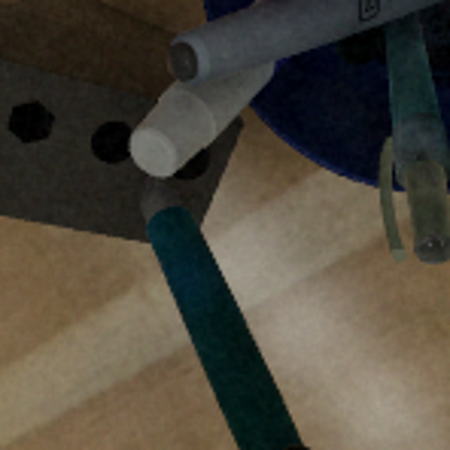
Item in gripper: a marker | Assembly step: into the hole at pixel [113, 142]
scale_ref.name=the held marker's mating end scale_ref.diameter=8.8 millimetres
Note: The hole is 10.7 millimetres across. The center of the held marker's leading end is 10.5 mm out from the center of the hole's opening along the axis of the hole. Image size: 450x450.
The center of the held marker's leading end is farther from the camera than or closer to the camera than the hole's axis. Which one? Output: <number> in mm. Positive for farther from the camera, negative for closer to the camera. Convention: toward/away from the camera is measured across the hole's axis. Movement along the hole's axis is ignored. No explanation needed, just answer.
5.7
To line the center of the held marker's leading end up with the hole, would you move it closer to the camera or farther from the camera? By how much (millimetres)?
Closer, 5.7 mm
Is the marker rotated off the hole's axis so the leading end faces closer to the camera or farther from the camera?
Closer
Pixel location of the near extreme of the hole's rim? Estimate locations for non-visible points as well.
[105, 122]
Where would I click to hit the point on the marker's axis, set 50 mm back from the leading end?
[229, 354]
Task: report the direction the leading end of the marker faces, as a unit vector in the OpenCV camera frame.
[-0.35, -0.74, 0.58]
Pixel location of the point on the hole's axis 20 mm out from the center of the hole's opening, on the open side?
[131, 185]
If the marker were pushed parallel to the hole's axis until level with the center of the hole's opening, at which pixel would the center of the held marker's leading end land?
[139, 156]
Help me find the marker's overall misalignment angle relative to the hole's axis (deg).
14°
